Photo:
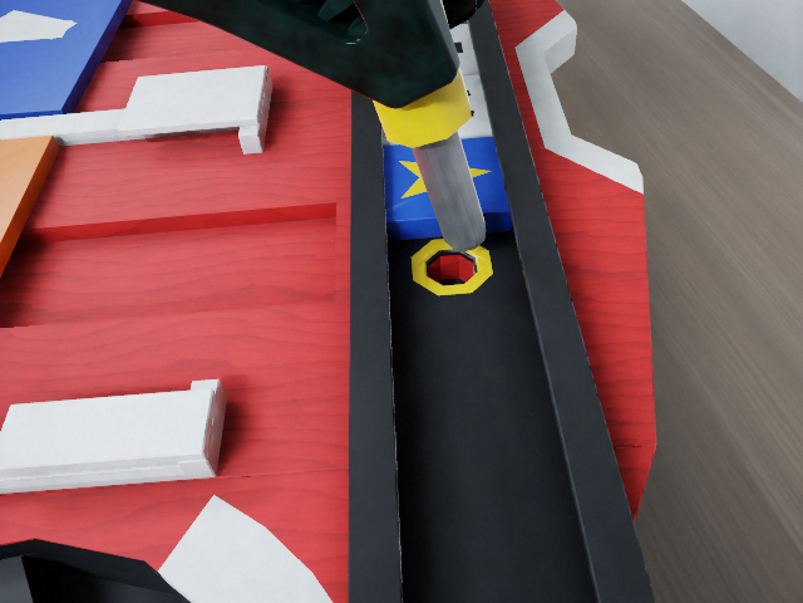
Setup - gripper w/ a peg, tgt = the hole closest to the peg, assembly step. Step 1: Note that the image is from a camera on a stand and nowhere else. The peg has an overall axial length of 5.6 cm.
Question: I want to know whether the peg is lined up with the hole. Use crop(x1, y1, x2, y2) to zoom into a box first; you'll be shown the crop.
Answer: crop(320, 130, 550, 360)
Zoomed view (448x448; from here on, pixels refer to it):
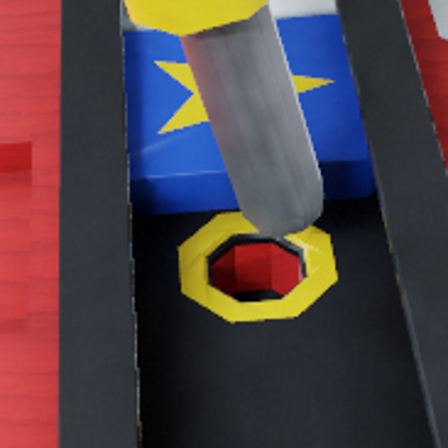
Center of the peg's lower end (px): x=288, y=215
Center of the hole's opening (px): x=256, y=263
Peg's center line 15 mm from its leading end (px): x=253, y=108
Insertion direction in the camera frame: [0.07, 0.67, 0.74]
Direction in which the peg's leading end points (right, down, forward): [0.30, 0.69, 0.66]
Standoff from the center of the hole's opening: 10.0 mm
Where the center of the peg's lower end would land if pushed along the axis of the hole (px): x=289, y=279

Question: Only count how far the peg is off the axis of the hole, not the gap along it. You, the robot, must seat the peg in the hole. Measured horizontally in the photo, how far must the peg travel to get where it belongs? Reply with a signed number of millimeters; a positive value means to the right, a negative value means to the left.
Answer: -3.8 mm

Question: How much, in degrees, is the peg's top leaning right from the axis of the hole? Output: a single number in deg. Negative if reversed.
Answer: -14

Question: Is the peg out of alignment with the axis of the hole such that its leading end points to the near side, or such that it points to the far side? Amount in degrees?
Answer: 3° to the near side

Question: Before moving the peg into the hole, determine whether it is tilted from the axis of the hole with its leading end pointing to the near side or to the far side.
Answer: Near side

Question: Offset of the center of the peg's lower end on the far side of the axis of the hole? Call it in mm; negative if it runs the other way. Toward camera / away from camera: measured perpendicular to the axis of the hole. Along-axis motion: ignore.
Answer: -2.7

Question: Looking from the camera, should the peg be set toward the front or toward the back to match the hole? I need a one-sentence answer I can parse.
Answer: It should be set toward the back.
